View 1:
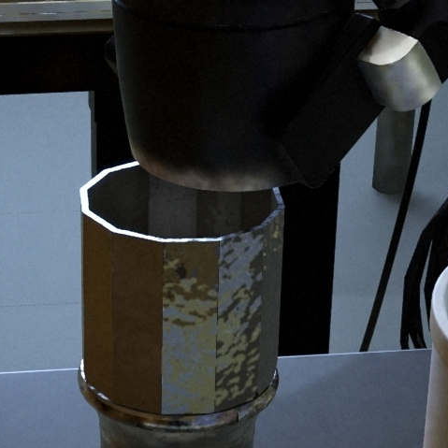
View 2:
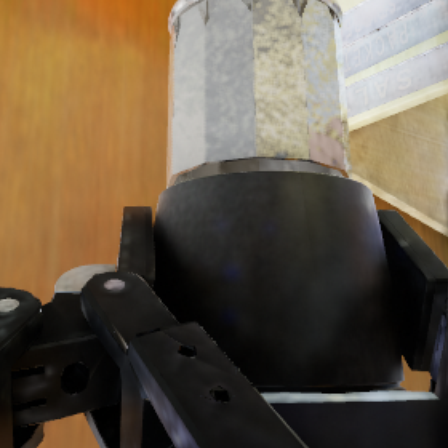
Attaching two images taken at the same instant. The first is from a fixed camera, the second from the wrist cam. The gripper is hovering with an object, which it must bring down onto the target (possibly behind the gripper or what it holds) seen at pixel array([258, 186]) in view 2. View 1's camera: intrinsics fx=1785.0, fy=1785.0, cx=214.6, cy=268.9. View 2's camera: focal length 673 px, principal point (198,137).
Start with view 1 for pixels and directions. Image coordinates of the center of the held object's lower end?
(233,148)
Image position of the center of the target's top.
(182,197)
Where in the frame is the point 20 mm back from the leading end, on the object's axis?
(233,73)
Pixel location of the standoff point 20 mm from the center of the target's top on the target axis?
(184,120)
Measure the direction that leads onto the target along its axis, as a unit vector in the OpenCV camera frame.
[-0.03, 0.89, 0.45]
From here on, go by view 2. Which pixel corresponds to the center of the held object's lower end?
(263,195)
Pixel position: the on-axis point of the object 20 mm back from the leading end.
(266,279)
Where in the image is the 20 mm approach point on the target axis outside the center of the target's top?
(261,260)
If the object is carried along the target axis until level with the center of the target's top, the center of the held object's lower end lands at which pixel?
(262,166)
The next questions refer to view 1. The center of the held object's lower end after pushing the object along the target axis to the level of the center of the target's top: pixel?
(232,176)
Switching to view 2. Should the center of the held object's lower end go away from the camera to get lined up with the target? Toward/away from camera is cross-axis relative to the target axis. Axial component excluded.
Yes
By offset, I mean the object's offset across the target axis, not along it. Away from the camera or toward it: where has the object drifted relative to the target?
Toward it
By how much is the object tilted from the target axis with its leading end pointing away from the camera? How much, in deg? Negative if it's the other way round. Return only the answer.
-3
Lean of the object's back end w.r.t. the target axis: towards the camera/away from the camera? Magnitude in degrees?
3° away
